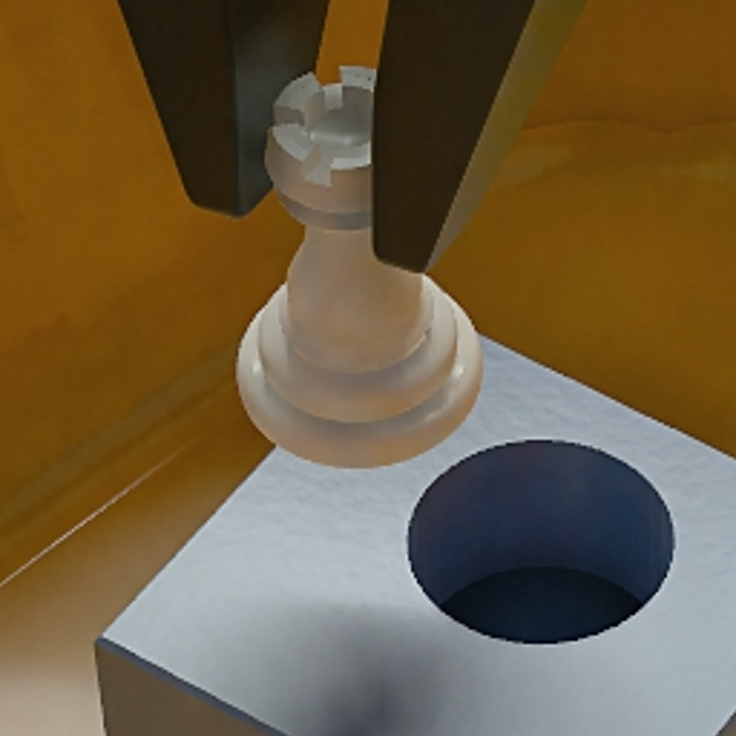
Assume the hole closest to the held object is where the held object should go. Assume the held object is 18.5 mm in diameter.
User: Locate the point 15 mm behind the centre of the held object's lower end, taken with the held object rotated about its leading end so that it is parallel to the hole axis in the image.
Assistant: x=353, y=245

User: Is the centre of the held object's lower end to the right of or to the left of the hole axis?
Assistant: Left

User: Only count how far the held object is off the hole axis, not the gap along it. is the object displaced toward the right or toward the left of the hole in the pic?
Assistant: toward the left

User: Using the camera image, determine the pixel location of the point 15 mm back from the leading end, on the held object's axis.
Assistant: x=351, y=246

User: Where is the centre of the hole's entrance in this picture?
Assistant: x=540, y=540

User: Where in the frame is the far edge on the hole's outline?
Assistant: x=535, y=439

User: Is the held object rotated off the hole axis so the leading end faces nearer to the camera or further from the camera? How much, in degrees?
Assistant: 0.1° further

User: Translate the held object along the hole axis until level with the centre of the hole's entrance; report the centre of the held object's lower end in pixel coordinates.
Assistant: x=370, y=543

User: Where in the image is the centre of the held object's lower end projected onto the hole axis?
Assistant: x=538, y=379

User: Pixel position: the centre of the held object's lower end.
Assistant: x=361, y=383

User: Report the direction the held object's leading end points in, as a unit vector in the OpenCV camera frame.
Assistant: [0.02, 0.66, 0.75]
